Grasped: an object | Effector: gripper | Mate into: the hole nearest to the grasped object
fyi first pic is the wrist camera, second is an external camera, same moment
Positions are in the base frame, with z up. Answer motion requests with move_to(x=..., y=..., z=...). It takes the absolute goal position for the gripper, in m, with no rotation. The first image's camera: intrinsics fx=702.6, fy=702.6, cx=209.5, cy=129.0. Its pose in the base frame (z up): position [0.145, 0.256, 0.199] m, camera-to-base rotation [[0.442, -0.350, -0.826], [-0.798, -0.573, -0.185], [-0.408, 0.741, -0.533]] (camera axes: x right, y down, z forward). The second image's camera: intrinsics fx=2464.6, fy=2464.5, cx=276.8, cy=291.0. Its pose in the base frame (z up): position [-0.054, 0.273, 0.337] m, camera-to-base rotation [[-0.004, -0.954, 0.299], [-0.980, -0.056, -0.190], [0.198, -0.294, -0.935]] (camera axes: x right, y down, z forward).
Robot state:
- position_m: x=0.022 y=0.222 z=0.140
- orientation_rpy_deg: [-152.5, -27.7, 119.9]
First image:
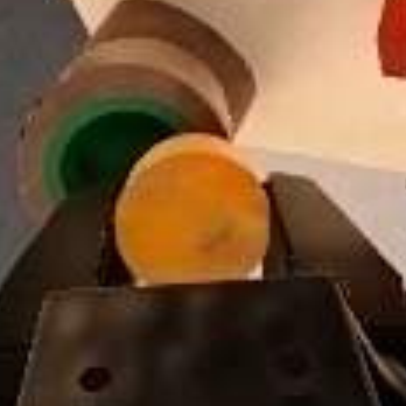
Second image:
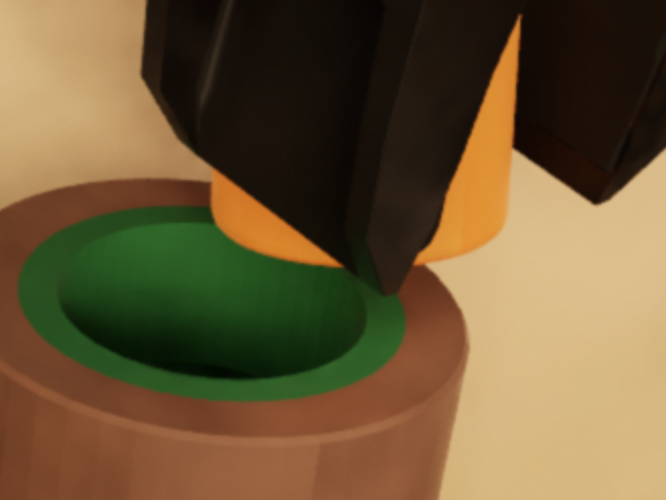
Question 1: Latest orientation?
[-152.5, -27.7, 119.9]
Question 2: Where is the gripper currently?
x=0.022 y=0.222 z=0.140
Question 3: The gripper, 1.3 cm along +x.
move_to(x=0.035, y=0.222, z=0.140)
